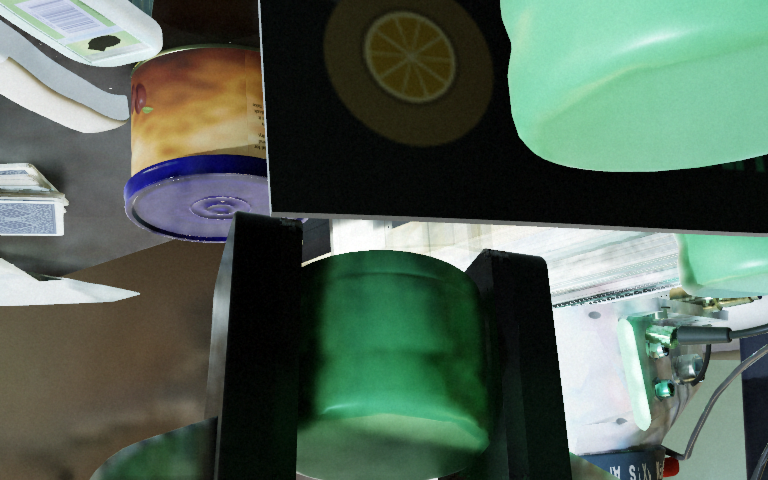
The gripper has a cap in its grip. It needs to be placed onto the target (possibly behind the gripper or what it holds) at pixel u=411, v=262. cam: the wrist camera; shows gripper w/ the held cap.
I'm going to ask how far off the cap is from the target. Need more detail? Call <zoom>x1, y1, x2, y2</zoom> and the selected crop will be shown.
<zoom>170, 40, 610, 480</zoom>
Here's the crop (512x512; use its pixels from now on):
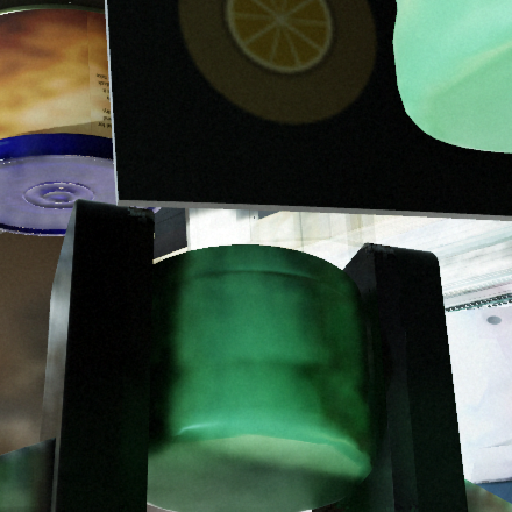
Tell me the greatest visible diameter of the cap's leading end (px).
242 px
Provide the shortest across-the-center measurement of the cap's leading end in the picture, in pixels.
119 px
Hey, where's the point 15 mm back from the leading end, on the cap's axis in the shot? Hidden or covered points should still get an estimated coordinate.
(243, 444)
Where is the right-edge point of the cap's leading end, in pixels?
(362, 302)
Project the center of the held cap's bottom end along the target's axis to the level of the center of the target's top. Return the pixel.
(237, 261)
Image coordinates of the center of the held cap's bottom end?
(240, 307)
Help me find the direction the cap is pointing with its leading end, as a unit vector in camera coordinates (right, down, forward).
[-0.02, -0.84, 0.55]
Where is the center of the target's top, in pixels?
(280, 258)
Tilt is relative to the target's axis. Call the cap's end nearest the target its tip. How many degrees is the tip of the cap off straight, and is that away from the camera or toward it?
20°, away from the camera
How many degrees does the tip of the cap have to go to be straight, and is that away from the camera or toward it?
20°, toward the camera
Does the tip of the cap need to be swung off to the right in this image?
No.
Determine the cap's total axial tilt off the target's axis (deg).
20°
